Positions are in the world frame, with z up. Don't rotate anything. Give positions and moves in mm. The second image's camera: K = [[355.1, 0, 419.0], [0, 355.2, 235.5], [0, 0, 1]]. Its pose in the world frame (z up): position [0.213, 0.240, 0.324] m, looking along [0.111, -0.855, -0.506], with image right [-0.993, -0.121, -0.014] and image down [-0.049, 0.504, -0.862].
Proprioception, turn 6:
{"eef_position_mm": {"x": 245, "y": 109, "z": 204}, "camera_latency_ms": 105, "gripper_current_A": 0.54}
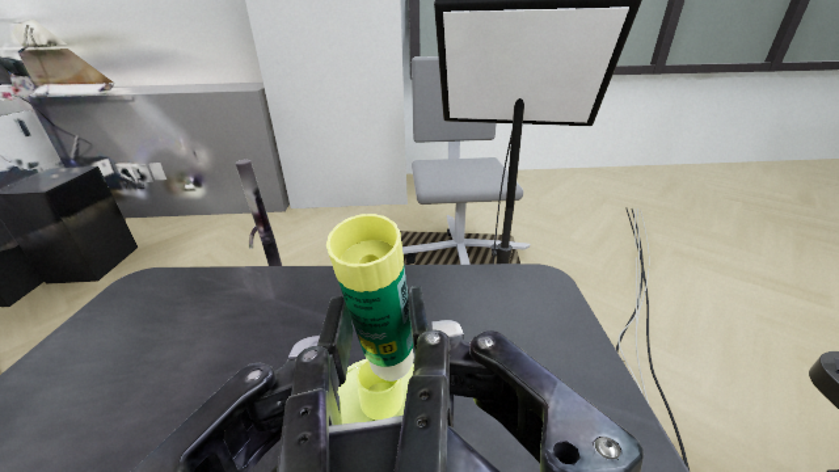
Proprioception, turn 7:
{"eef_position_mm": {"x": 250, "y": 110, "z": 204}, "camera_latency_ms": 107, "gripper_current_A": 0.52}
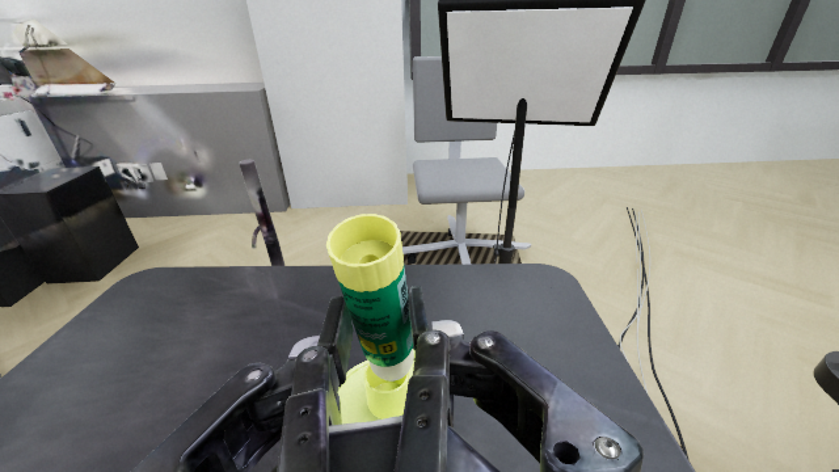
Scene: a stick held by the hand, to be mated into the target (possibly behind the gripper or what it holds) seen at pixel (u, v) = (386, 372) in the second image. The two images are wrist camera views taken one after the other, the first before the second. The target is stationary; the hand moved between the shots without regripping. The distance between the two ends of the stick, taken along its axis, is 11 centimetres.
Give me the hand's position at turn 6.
{"x": 245, "y": 109, "z": 204}
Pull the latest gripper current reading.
0.52 A
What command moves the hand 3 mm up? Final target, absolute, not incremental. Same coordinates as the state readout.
{"x": 250, "y": 110, "z": 207}
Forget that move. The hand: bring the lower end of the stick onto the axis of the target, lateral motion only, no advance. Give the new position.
{"x": 256, "y": 103, "z": 204}
